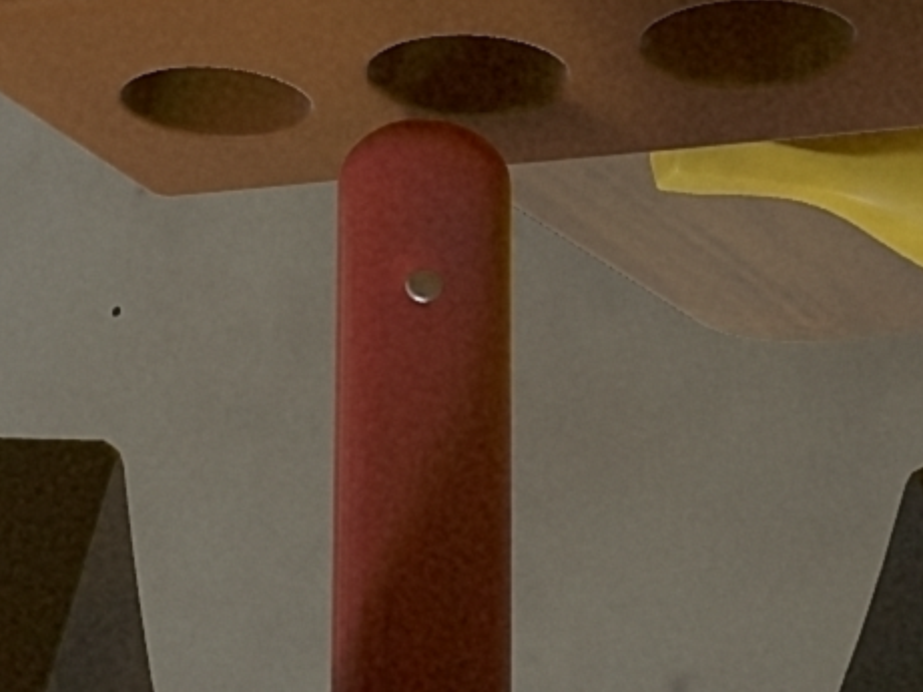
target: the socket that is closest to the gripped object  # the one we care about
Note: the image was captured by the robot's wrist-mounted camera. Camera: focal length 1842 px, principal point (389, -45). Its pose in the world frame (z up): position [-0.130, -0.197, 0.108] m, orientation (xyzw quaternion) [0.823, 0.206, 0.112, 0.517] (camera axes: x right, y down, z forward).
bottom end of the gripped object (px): (424, 132)
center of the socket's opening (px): (467, 75)
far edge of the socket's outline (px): (466, 112)
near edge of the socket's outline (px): (469, 35)
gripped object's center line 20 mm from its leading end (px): (423, 328)
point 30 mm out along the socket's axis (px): (464, 377)
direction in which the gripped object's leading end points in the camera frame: [0.02, -0.86, 0.52]
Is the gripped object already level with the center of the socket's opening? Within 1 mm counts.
no
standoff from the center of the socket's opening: 6 mm
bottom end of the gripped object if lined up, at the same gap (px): (467, 132)
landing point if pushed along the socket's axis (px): (426, 75)
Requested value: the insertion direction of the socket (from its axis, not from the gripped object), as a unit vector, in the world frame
[0.00, 0.00, -1.00]
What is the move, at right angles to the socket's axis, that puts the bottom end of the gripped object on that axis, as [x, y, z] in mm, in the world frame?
[3.6, 2.0, 0.0]
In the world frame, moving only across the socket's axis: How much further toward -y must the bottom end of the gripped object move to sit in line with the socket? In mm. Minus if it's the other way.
-2
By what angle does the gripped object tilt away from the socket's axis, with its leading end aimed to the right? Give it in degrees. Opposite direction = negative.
-1
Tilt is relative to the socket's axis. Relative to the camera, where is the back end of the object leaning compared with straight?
Toward the camera
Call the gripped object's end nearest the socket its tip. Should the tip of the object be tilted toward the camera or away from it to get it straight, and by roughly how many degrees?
Toward the camera, 5°
